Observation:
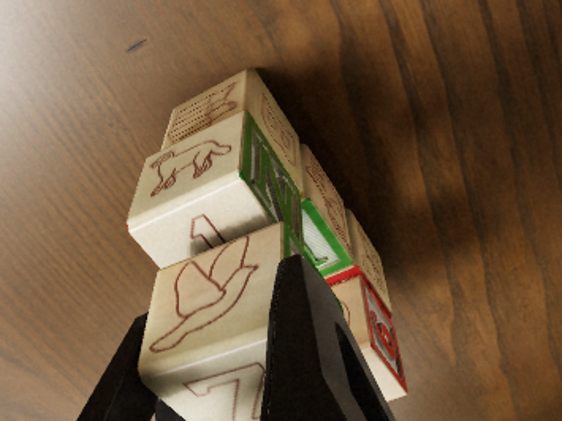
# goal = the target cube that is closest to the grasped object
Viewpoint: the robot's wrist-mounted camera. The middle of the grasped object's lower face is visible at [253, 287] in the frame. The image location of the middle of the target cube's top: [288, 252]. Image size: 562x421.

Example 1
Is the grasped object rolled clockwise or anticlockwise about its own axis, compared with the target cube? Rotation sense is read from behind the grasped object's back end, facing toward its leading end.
Clockwise
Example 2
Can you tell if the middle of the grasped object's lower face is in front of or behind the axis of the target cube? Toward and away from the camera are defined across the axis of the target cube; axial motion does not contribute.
In front
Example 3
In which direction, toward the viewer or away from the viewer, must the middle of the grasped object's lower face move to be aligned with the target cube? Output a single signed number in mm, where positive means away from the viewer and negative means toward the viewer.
+24
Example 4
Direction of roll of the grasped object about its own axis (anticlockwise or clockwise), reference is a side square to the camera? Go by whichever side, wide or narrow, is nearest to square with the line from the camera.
Anticlockwise
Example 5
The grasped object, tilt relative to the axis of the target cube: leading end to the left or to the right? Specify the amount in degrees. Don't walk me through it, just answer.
1 degree right
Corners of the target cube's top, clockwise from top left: [216, 238], [309, 196], [356, 264], [270, 300]
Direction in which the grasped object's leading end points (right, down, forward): [-0.04, -0.50, 0.87]
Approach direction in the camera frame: [-0.05, -0.50, 0.86]
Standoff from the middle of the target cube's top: 37 mm
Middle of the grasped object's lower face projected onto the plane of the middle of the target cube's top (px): [256, 187]
